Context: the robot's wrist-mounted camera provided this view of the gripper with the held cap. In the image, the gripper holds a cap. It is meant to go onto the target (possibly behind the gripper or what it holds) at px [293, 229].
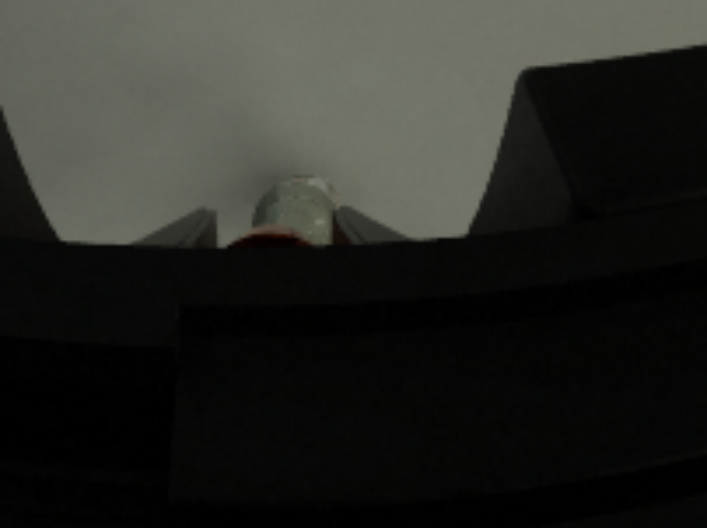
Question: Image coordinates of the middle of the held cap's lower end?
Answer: (274, 266)
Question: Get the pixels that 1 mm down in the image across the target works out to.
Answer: 5.2
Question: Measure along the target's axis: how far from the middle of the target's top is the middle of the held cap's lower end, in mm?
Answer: Can't tell exactly from nearly end-on: roughly 14 to 34 mm. A look from the side would settle it.
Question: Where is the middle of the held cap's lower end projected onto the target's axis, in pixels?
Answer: (292, 237)
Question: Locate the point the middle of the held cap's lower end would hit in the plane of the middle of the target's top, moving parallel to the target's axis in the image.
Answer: (277, 254)
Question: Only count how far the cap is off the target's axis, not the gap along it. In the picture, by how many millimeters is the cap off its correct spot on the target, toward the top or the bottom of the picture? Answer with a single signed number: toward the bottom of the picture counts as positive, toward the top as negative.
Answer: +4.9 mm
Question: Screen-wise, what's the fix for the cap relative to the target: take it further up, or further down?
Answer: Take it further up on the screen.
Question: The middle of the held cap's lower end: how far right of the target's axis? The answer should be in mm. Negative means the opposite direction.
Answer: -2.9
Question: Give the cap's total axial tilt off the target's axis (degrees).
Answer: 7
